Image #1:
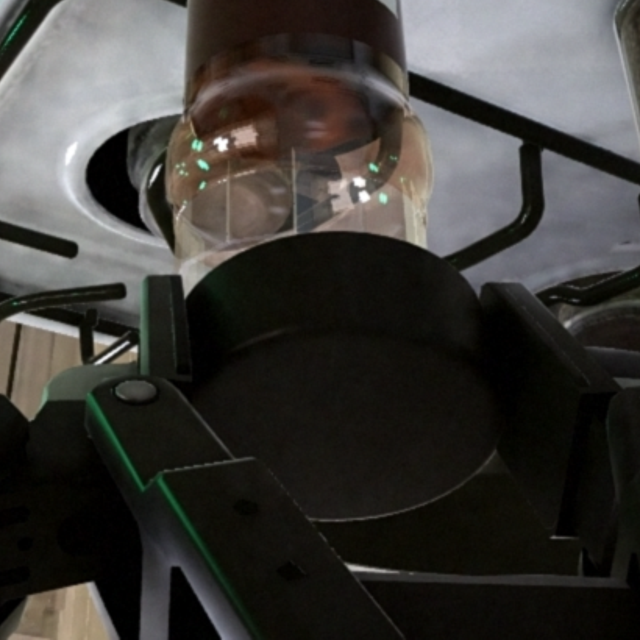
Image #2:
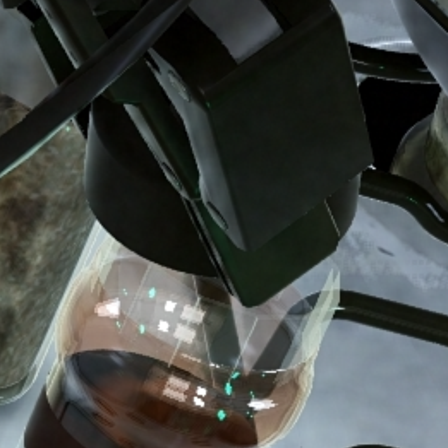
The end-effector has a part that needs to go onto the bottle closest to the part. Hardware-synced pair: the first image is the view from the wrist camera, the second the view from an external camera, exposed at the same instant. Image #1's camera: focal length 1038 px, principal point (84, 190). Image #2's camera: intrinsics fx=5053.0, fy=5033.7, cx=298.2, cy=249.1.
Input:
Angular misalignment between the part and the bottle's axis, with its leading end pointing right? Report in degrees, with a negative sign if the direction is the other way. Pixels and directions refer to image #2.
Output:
13
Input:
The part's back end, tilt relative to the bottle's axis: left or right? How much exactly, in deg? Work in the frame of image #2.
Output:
13° left
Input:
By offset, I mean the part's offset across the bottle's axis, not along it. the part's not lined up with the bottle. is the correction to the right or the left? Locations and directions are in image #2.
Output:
to the right
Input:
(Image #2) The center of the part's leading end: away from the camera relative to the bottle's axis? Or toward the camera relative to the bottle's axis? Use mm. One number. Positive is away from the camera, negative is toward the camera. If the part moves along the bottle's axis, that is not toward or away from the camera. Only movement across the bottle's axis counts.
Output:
-1.5
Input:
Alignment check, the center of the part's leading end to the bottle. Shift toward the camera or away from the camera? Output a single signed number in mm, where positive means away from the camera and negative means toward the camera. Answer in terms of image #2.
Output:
1.5
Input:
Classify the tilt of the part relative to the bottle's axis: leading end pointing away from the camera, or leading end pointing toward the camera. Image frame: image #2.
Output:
away
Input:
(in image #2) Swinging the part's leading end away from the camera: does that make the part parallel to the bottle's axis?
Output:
no
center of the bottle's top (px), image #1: (298, 289)
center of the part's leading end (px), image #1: (324, 339)
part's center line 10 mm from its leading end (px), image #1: (331, 388)
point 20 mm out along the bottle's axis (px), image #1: (301, 400)
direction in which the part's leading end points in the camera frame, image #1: [0.08, -0.66, 0.75]
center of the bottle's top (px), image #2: (230, 248)
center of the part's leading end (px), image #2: (220, 189)
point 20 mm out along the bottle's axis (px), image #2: (270, 160)
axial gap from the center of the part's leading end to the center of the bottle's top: 11.3 mm
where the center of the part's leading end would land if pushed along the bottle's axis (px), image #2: (198, 238)
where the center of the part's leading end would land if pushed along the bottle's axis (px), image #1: (322, 277)
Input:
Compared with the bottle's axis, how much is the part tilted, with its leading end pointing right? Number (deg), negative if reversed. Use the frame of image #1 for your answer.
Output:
-4
